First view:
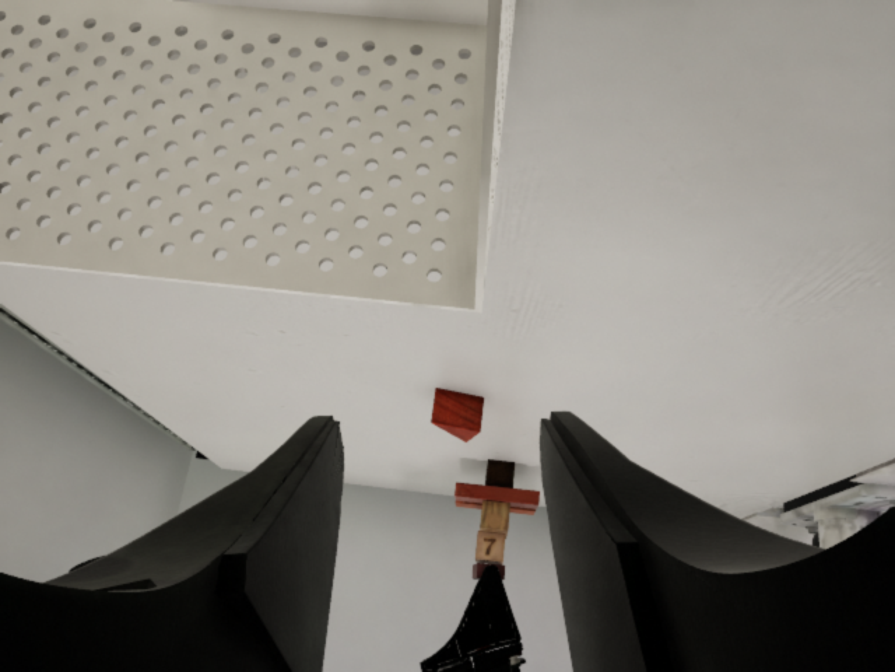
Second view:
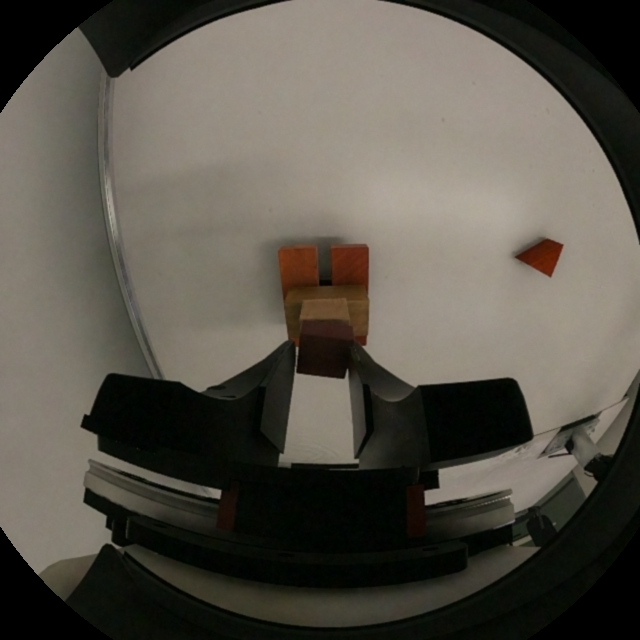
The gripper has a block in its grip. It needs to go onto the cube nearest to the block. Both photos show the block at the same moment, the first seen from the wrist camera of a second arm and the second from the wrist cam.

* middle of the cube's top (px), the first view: x=488, y=562
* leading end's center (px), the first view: x=488, y=564
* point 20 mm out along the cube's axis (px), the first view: x=487, y=582
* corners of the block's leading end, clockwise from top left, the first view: x=472, y=564, x=477, y=562, x=505, y=565, x=499, y=566
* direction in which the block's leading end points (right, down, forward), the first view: [0.07, -0.93, 0.36]
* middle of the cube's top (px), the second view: x=325, y=340
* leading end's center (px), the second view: x=324, y=342
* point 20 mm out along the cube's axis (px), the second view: x=325, y=360
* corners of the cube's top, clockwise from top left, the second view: x=298, y=320, x=349, y=318, x=349, y=359, x=303, y=360
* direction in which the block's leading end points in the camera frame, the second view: [0.04, -0.52, 0.85]
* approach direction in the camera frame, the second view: [0.03, -0.48, 0.88]
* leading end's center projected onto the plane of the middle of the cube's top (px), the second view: x=324, y=340
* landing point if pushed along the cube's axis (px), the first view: x=488, y=562
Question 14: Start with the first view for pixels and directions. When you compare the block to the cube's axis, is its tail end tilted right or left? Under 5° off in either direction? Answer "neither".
neither
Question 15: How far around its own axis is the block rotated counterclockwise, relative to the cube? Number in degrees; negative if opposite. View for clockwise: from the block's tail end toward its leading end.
-11
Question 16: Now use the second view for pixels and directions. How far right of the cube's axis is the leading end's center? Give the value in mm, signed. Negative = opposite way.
-0.6
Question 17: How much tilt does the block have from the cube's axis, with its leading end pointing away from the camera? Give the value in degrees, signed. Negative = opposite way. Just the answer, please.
-3
